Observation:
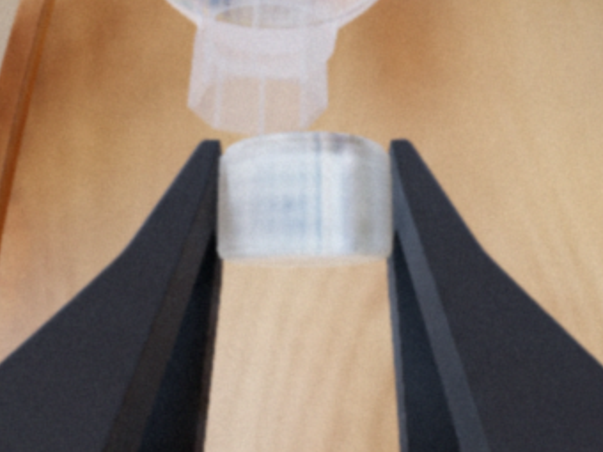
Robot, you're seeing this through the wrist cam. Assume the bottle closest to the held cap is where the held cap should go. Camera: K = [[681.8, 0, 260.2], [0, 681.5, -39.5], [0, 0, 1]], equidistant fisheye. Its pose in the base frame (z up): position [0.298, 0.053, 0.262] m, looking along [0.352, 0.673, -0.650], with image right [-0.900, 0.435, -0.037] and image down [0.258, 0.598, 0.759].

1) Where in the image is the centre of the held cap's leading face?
(304, 150)
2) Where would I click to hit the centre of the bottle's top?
(256, 107)
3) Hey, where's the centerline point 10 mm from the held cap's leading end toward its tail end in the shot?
(305, 207)
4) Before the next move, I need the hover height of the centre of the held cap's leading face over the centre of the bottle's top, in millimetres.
7 mm
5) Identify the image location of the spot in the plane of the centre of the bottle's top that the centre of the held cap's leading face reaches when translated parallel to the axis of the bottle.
(304, 117)
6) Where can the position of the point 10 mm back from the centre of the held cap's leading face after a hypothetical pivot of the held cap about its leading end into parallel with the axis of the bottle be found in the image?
(304, 205)
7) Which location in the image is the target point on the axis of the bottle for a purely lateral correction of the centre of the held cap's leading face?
(255, 141)
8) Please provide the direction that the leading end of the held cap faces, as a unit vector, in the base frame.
[-0.06, -0.18, -0.98]
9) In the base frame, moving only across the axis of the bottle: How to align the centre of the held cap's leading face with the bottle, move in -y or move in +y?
-y
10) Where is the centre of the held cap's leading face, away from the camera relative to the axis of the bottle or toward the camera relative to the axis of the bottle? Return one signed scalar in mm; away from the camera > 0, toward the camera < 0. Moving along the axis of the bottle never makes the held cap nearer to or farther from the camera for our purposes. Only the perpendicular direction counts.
3
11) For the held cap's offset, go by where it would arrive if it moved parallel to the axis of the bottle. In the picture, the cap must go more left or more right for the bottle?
More left
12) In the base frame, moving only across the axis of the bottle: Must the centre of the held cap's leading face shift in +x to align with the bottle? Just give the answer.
Yes
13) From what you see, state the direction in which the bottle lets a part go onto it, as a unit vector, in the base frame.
[0.00, 0.00, -1.00]
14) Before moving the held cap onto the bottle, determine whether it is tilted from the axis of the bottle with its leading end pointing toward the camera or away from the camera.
Toward
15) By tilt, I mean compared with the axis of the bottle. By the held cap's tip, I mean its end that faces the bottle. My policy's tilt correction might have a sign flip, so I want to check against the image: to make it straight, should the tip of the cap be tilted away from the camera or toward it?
The tip should be tilted away from the camera.
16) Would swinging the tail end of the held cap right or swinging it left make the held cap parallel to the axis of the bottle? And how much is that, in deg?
Left, 1°
